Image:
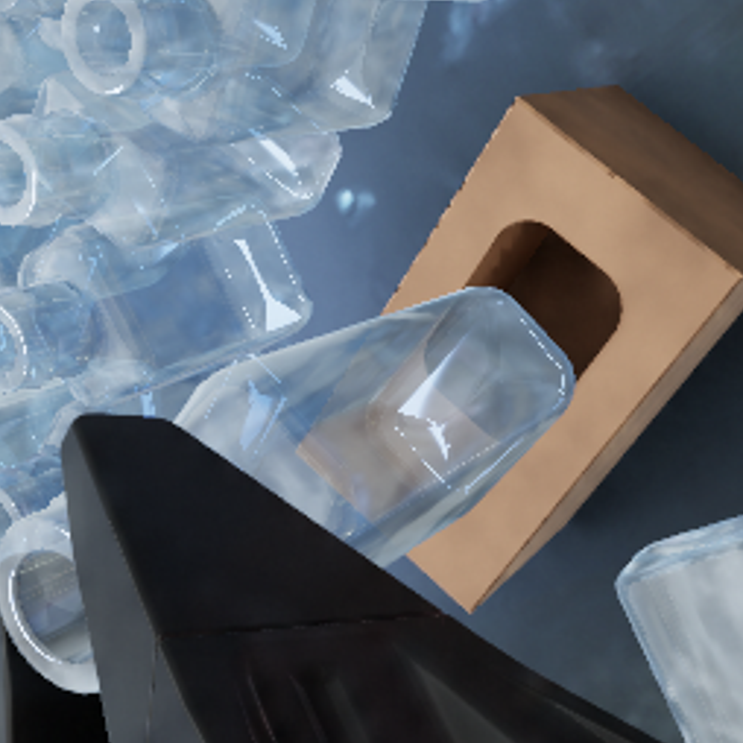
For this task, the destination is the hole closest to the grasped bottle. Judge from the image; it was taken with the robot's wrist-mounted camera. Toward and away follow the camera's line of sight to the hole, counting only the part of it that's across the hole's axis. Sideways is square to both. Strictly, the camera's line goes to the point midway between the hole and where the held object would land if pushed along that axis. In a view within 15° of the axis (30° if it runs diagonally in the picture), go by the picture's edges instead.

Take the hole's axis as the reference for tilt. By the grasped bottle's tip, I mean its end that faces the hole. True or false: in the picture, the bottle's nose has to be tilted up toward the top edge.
True

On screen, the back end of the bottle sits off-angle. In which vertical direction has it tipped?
Up

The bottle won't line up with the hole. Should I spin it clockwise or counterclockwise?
Spin it 6° counterclockwise.

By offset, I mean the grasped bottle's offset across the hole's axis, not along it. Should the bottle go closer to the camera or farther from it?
Farther

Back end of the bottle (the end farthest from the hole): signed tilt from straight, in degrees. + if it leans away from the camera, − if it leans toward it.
2°

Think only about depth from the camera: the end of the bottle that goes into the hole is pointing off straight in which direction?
Toward the camera

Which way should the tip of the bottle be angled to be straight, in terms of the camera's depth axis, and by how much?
Away from the camera, 2°

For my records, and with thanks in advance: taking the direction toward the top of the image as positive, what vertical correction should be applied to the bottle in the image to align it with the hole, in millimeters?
+5.5 mm

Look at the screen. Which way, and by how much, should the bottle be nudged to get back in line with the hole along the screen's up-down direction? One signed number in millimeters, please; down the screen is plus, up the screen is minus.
-5.5 mm

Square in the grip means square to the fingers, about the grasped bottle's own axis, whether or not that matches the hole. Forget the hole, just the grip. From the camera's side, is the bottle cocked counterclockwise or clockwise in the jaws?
clockwise

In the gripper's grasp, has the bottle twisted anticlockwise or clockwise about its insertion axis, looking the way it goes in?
Clockwise

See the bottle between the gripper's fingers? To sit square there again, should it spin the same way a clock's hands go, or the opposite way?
It should spin the opposite way to a clock's hands, by 4°.
